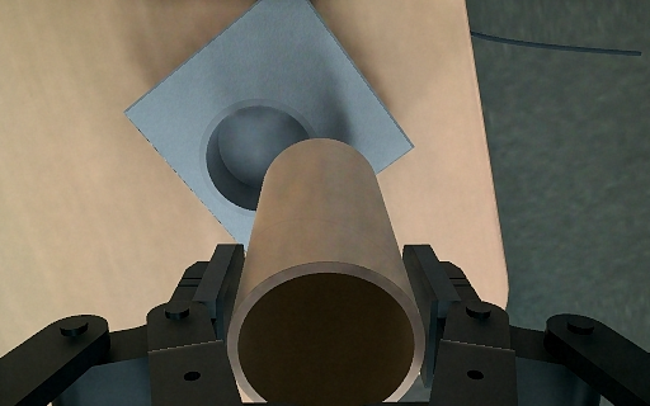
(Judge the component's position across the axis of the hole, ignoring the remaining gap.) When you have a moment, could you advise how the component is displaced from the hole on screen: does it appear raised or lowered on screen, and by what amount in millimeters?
Lowered, 7 mm
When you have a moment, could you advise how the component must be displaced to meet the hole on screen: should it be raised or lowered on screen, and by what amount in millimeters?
Raised, 7 mm
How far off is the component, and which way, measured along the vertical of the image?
7 mm toward the bottom
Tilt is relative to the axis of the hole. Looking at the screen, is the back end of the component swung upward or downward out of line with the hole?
downward
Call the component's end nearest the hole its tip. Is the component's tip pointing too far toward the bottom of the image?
No
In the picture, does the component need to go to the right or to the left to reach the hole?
It needs to go to the left.
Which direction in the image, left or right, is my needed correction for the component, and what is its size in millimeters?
Left, 25 mm
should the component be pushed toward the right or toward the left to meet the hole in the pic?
toward the left
